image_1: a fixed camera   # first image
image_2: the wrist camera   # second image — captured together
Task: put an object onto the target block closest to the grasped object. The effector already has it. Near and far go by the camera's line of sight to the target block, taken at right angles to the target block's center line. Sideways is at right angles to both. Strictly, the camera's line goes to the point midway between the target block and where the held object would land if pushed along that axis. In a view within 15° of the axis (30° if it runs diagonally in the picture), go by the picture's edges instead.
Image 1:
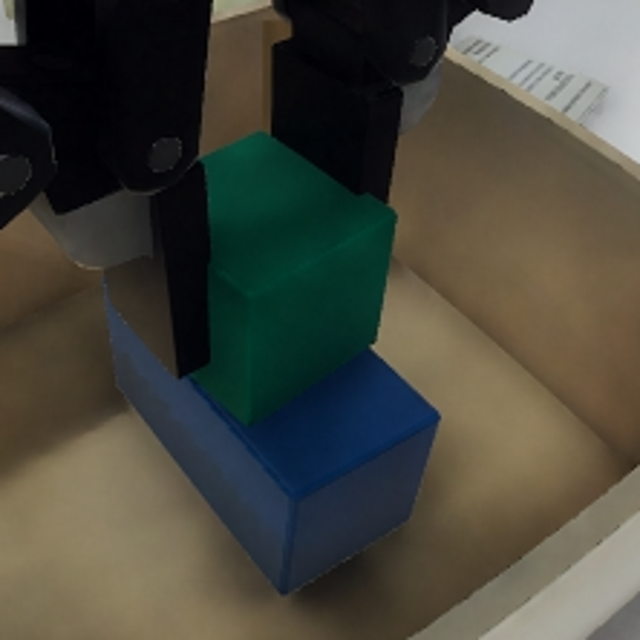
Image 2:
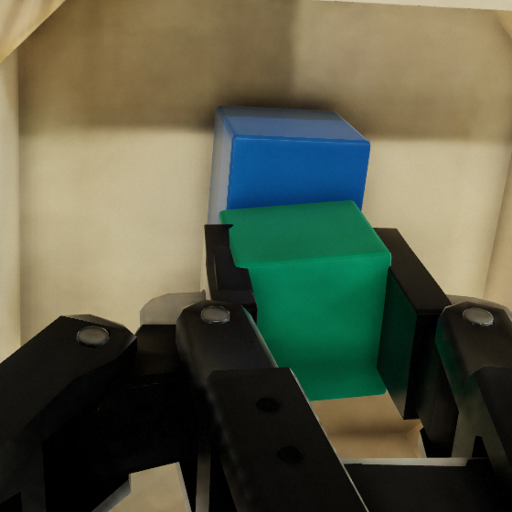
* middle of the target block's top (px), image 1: x=259, y=337
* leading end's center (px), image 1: x=254, y=332
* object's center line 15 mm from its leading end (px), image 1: x=255, y=265
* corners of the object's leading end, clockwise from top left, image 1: x=131, y=324, x=259, y=251, x=379, y=341, x=248, y=430
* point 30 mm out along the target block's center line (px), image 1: x=260, y=193
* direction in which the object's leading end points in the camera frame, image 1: [0.06, 0.62, 0.78]
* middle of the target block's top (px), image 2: x=288, y=272
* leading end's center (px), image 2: x=288, y=269
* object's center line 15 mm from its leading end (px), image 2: x=301, y=301
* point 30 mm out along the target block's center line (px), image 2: x=316, y=339
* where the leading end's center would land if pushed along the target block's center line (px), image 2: x=287, y=268
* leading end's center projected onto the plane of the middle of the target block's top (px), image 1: x=254, y=335

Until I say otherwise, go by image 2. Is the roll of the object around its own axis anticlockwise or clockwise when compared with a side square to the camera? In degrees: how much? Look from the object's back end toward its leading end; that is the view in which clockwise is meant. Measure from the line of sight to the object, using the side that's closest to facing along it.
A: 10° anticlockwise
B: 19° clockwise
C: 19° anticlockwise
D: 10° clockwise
B

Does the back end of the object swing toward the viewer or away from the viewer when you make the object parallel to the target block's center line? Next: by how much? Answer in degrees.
1° toward

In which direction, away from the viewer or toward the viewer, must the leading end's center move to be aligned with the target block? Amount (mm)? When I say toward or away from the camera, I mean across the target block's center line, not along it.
1 mm away

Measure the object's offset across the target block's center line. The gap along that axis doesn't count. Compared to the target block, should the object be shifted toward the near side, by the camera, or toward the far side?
Toward the far side, 1 mm.

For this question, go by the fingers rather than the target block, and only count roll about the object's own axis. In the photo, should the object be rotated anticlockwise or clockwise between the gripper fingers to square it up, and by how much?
It should be rotated 5° clockwise between the fingers.

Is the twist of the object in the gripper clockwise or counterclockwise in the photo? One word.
counterclockwise

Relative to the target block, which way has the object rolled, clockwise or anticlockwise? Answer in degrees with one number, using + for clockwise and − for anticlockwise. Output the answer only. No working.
-7

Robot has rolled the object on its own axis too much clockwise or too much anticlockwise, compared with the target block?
anticlockwise

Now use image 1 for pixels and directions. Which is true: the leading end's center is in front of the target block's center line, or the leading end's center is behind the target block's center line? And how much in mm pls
1 mm behind

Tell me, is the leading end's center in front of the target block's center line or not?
no
